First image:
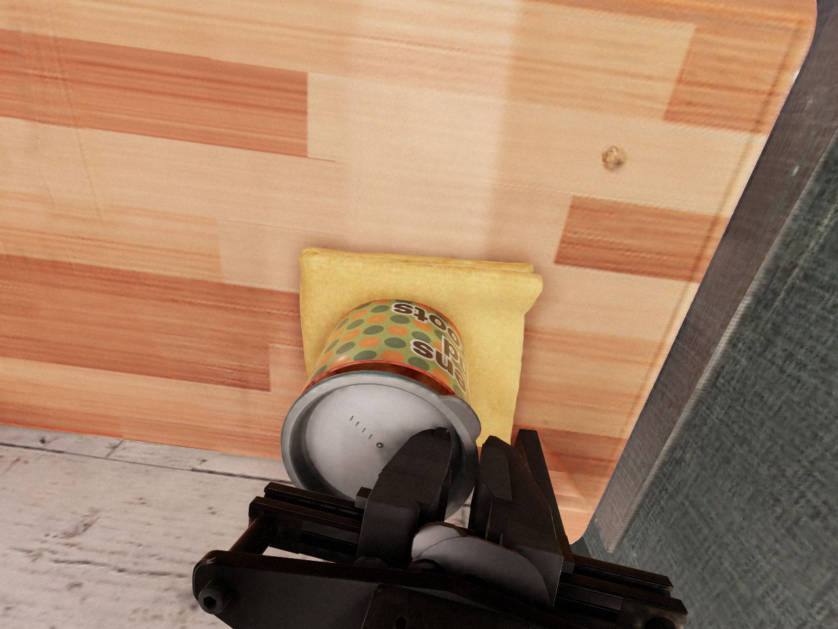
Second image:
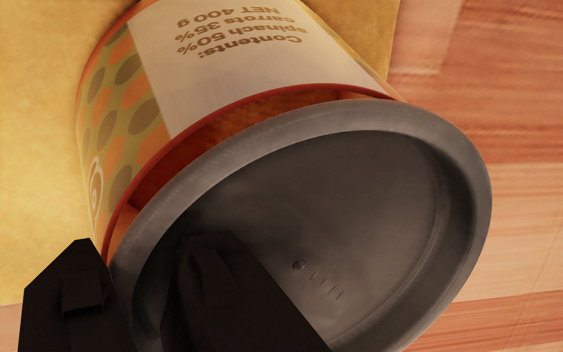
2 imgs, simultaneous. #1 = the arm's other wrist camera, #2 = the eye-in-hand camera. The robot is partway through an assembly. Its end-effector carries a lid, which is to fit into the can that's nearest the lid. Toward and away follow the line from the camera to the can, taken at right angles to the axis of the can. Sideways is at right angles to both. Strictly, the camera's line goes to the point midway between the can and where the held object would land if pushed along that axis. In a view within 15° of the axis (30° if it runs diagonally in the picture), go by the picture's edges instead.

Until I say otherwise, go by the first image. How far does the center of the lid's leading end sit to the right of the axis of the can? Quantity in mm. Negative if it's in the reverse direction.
0.3

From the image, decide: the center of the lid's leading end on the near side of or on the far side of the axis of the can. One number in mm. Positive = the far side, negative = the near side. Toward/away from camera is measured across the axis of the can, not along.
1.6

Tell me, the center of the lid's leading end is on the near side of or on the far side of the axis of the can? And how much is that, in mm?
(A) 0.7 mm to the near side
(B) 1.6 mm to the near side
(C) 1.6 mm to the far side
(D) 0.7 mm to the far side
C

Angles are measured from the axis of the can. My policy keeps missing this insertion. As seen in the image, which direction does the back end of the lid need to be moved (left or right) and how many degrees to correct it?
Right, 4 degrees

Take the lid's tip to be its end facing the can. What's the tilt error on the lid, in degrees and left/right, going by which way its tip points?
4° right

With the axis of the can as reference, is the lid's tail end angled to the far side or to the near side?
near side

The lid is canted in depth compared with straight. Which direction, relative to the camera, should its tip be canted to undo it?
Toward the camera
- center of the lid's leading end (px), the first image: (381, 447)
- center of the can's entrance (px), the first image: (381, 437)
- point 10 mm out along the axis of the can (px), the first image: (377, 458)
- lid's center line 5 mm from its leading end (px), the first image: (378, 457)
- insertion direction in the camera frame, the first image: [0.05, -0.43, 0.90]
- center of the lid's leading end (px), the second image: (297, 257)
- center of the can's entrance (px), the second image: (290, 253)
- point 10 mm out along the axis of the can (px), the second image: (311, 292)
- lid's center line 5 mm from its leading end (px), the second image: (309, 278)
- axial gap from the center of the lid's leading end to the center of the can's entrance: 3.2 mm
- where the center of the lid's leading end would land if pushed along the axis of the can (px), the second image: (291, 245)
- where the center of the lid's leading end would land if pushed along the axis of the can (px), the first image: (382, 440)
